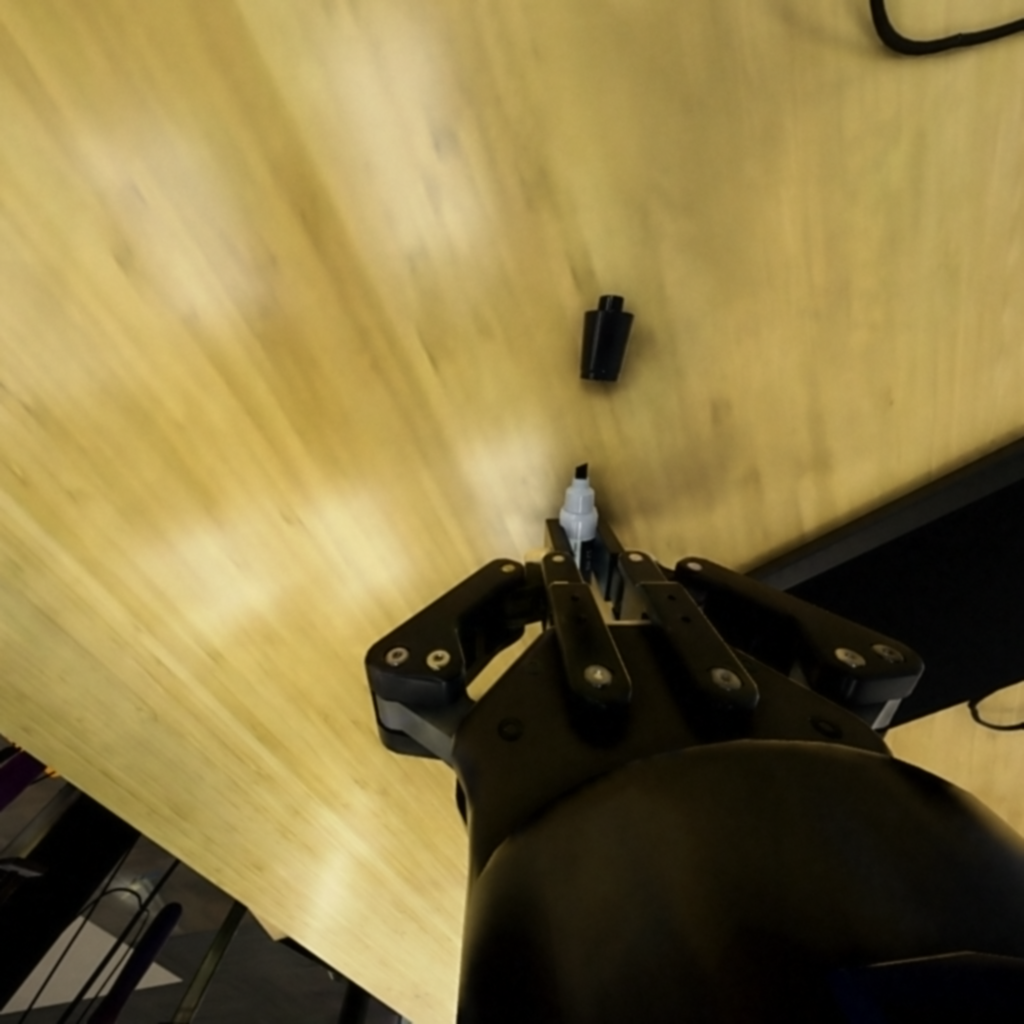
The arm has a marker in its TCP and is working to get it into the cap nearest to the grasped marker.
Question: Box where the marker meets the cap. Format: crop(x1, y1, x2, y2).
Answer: crop(490, 360, 670, 540)
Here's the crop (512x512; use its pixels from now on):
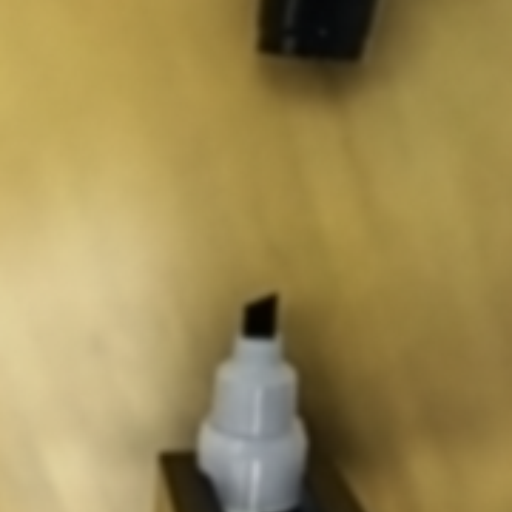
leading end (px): [267, 292]
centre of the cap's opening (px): [308, 57]
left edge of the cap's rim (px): [261, 53]
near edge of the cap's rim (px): [308, 59]
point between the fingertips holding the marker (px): [239, 505]
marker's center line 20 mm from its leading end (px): [259, 417]
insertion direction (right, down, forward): [0.08, -0.92, -0.39]
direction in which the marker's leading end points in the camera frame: [-0.01, -0.92, -0.39]
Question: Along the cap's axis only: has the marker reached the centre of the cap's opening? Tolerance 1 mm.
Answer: no
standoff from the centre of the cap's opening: 32.6 mm
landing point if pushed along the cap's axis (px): [305, 57]
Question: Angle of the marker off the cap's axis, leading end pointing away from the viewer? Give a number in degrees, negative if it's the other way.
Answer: -1
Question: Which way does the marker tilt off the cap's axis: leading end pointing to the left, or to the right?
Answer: left
